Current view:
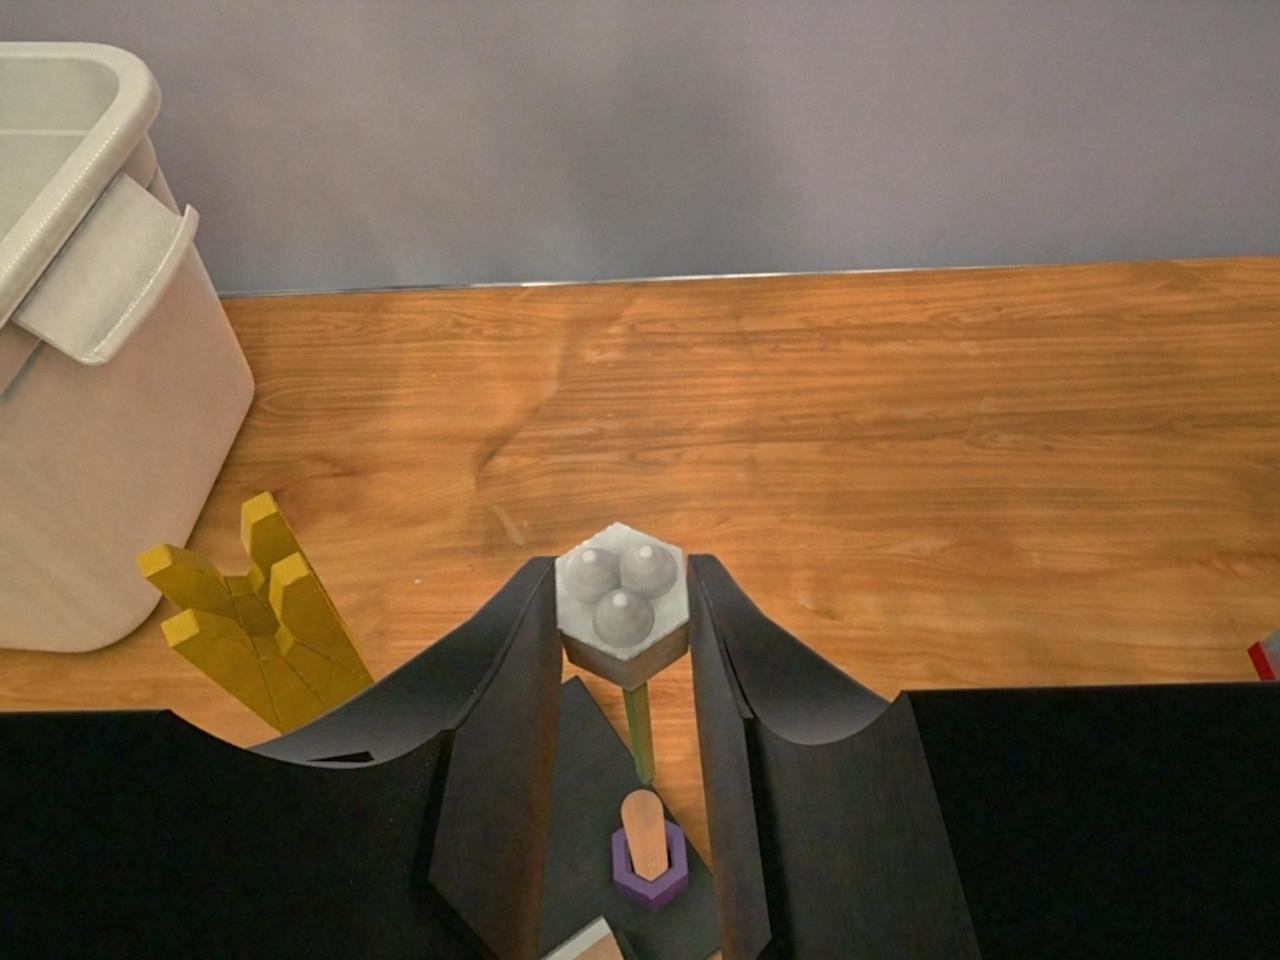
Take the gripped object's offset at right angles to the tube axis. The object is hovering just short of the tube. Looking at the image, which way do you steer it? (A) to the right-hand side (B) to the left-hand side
B

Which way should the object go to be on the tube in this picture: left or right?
left

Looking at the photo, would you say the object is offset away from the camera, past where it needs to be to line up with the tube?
Yes

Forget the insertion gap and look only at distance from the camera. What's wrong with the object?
Too far from the camera.

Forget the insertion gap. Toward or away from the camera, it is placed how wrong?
Too far away from the camera

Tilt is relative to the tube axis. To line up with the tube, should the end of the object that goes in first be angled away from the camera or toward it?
toward
